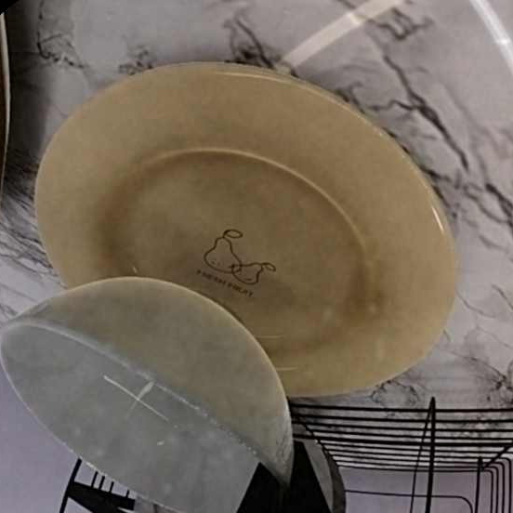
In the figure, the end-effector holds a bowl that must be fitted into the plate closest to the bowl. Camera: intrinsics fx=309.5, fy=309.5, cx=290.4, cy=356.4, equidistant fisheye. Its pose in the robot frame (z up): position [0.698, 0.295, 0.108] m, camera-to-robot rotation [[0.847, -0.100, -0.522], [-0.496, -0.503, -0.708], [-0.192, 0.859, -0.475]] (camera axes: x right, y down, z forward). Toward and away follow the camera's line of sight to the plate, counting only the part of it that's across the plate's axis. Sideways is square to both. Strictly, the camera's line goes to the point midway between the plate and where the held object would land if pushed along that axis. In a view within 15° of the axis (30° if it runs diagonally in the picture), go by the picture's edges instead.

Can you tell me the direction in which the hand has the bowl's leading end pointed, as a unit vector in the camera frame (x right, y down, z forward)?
[0.22, -0.68, 0.70]
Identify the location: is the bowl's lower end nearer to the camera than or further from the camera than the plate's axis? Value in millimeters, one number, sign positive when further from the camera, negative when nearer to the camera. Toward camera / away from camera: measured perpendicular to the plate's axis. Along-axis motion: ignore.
+9.9
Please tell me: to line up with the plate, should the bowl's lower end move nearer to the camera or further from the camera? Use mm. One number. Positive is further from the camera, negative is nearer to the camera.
-9.9
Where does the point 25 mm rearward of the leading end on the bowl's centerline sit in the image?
(174, 374)
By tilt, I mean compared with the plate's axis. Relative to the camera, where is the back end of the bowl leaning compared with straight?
Toward the camera
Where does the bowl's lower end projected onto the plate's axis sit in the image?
(207, 327)
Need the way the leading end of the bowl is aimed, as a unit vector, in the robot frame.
[-0.11, -0.26, -0.96]
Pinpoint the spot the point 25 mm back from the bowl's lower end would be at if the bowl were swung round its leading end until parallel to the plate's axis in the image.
(181, 384)
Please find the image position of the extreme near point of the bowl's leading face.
(218, 295)
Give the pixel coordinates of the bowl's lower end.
(199, 335)
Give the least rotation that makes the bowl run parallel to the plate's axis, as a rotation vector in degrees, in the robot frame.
[15, -6, 0]
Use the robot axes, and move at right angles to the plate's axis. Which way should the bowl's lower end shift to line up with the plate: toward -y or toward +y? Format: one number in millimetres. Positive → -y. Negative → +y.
-4.1
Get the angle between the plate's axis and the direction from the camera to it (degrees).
56
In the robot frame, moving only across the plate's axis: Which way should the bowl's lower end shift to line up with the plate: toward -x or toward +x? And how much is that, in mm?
9.2 mm +x
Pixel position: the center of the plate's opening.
(216, 304)
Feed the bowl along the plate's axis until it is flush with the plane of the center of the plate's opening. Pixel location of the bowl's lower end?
(208, 313)
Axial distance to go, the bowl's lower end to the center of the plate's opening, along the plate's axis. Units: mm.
12.5 mm
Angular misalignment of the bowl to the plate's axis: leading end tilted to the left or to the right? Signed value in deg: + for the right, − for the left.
+9
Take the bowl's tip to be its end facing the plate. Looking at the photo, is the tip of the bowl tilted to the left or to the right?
To the right.
